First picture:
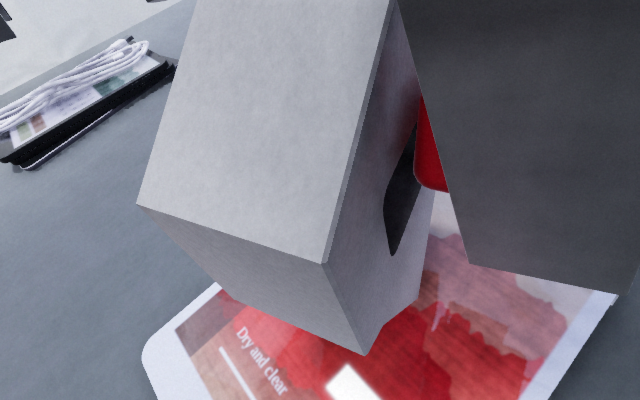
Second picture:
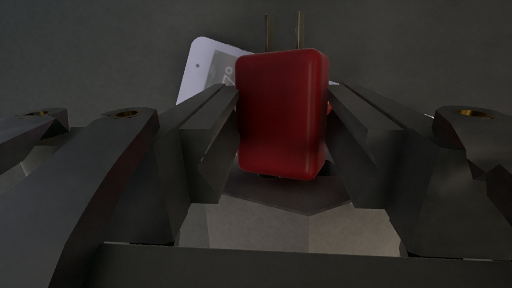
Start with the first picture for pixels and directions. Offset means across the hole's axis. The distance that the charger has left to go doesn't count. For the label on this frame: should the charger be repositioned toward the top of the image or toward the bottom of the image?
Bottom
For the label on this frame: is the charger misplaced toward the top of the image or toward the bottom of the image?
Top
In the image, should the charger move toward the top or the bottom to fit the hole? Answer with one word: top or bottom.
bottom
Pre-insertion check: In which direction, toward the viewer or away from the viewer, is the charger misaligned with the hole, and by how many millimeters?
Toward the viewer, 3.7 mm
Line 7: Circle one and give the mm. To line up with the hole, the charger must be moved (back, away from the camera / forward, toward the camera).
Back, away from the camera, 3.7 mm
